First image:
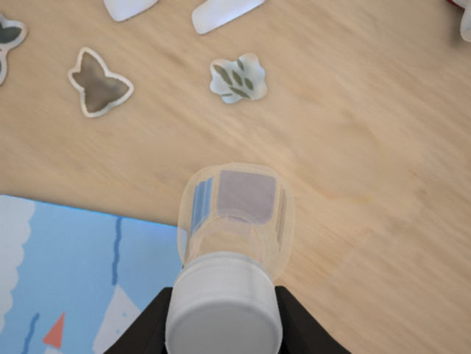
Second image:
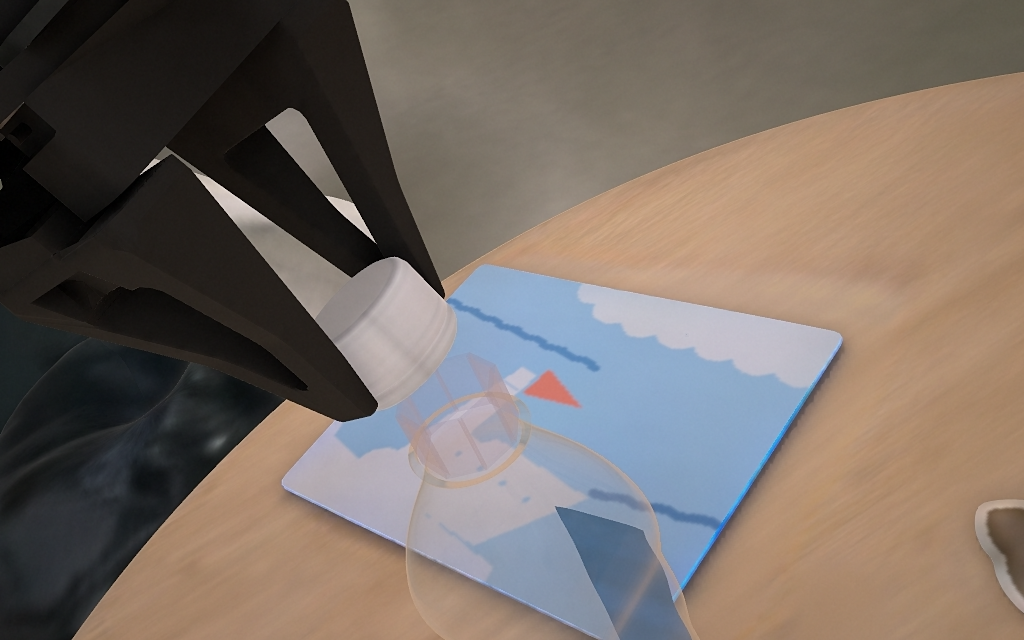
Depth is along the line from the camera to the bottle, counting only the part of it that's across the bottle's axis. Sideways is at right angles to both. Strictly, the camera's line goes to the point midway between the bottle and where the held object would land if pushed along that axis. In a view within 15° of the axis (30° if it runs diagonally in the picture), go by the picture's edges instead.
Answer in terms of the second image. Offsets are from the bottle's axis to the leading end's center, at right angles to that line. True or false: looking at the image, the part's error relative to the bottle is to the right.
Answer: False
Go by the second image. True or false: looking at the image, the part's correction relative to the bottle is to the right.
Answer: True
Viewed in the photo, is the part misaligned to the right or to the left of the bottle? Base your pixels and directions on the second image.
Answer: Left
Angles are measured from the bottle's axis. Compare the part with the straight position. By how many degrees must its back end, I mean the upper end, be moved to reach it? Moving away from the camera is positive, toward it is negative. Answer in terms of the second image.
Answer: -11.9°
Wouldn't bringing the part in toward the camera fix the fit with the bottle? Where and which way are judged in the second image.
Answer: Yes
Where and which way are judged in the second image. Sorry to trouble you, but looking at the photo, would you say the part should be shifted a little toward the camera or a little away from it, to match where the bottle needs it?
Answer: toward
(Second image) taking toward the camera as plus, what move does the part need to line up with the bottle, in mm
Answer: +3.6 mm
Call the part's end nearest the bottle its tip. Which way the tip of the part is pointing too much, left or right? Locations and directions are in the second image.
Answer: It points too much to the right.
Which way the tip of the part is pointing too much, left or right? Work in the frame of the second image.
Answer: It points too much to the right.
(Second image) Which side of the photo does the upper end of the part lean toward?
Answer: The left.
